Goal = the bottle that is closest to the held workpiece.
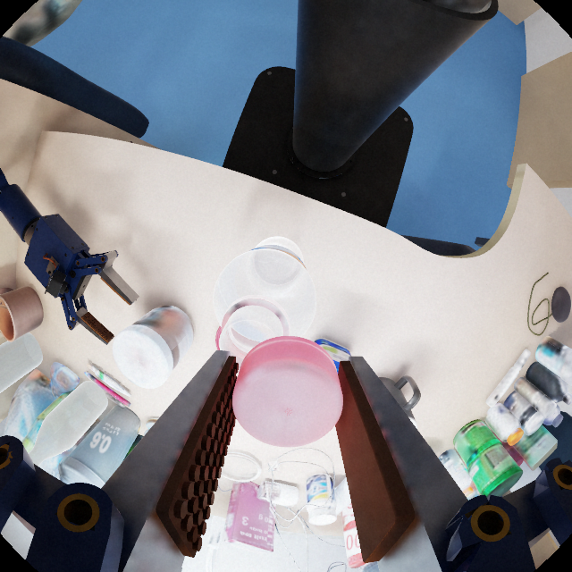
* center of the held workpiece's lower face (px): (288, 380)
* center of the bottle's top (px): (250, 346)
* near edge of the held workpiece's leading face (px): (297, 335)
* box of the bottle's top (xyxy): [219, 316, 282, 373]
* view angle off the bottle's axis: 28°
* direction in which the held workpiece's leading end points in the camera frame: [0.01, -0.16, 0.99]
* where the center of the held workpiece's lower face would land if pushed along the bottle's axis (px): (288, 347)
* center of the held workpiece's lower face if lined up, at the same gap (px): (239, 379)
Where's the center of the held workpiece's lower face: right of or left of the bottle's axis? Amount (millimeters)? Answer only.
15.4 mm right
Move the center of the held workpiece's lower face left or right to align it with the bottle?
left
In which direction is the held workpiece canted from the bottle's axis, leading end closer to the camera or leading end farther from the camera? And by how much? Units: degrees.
4° farther
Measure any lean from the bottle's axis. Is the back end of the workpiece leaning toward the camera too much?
Yes
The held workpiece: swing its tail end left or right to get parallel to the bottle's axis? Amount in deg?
1° right
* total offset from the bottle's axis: 15.6 mm
